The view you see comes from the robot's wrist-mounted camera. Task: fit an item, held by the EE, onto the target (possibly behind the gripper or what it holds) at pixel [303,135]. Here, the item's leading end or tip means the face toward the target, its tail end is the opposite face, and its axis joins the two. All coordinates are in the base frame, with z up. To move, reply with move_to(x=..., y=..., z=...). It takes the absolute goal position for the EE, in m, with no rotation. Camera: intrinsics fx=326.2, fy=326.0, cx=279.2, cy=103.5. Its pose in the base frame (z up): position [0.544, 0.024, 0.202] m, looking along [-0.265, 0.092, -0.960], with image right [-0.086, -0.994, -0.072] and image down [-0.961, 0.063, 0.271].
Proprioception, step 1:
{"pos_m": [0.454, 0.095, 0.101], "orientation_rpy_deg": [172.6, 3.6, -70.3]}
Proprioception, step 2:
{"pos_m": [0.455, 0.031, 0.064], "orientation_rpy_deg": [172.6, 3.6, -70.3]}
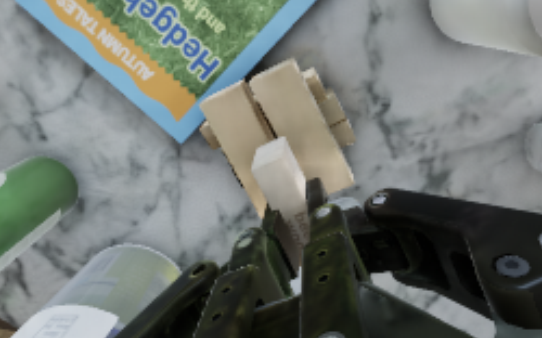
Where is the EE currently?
[0.455, 0.031, 0.064]

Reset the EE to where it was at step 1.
move_to(x=0.454, y=0.095, z=0.101)

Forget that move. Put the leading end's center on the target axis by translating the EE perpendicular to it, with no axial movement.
move_to(x=0.486, y=0.028, z=0.064)

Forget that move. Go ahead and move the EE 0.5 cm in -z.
move_to(x=0.455, y=0.031, z=0.059)
